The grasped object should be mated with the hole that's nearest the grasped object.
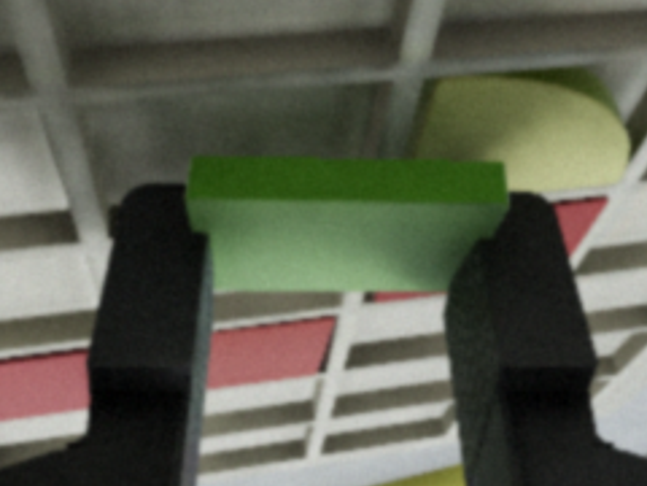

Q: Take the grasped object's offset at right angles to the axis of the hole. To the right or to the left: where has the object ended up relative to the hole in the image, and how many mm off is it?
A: To the right, 9.0 mm
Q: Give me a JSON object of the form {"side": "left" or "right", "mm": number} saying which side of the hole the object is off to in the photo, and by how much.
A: {"side": "right", "mm": 9.0}
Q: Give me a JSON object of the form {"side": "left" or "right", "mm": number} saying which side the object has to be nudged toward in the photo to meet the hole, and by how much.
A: {"side": "left", "mm": 9.0}
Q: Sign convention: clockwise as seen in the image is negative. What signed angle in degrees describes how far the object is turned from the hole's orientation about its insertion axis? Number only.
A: 2
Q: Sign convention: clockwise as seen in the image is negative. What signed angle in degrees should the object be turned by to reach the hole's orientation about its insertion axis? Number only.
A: -2
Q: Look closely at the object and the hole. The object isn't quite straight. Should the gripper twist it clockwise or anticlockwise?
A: clockwise
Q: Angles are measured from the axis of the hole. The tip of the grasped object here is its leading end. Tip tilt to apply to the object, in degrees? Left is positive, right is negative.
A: +8°
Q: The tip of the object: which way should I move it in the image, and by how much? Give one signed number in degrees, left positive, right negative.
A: 8°
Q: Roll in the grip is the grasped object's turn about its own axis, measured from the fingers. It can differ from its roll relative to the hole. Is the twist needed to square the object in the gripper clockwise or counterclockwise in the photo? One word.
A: clockwise
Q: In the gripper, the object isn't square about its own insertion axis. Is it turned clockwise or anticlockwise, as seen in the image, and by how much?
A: anticlockwise, 2°
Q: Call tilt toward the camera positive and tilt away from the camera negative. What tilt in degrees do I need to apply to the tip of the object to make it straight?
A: -4°
